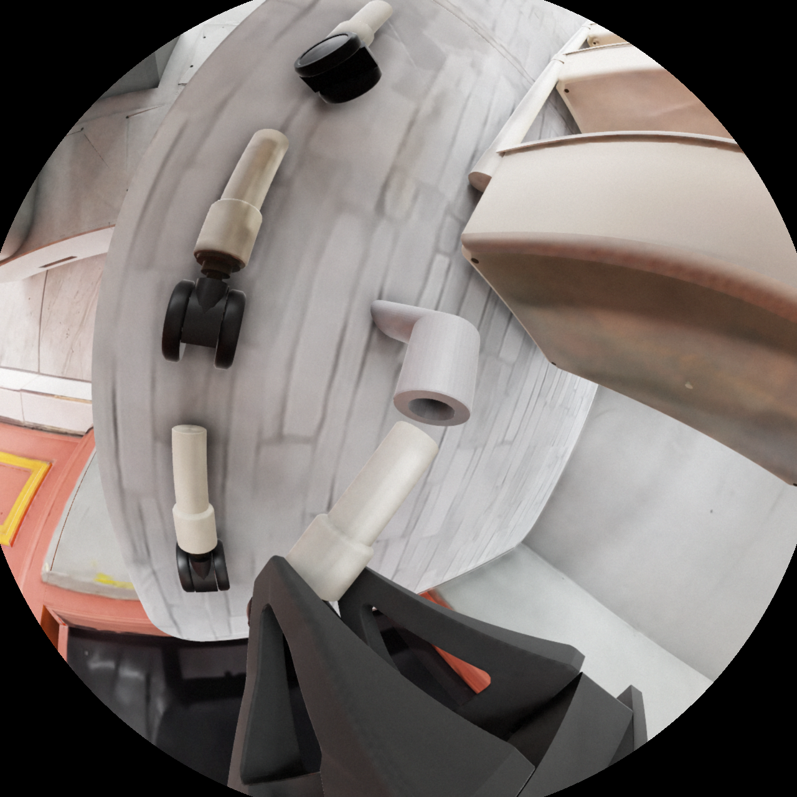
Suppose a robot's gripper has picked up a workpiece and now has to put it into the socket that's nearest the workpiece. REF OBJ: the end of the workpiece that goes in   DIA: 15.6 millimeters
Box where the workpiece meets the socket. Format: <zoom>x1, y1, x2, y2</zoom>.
<zoom>160, 300, 510, 650</zoom>
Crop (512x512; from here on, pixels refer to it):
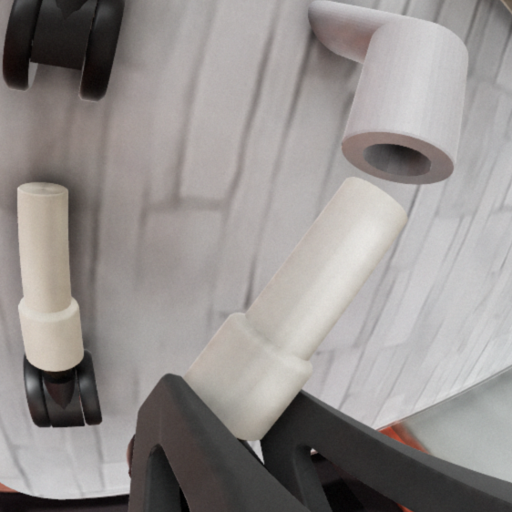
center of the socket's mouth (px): [397, 161]
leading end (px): [377, 198]
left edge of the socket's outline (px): [362, 153]
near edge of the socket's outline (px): [400, 145]
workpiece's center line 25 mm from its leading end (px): [307, 295]
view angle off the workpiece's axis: 75°
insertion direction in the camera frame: [0.24, -0.87, 0.43]
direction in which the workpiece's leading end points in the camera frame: [0.57, -0.76, 0.31]
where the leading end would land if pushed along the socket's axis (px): [388, 150]
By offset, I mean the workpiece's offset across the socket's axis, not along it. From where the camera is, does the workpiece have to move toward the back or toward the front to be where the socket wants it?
back
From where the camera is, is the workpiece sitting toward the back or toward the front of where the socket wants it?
front
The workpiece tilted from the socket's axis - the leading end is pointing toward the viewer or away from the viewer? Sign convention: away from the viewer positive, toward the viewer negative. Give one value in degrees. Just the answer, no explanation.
-3
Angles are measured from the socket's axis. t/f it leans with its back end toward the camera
false
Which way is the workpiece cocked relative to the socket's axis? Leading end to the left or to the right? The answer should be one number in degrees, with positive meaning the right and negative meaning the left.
21
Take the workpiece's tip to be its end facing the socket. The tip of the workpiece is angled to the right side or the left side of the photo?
It is angled to the right side.
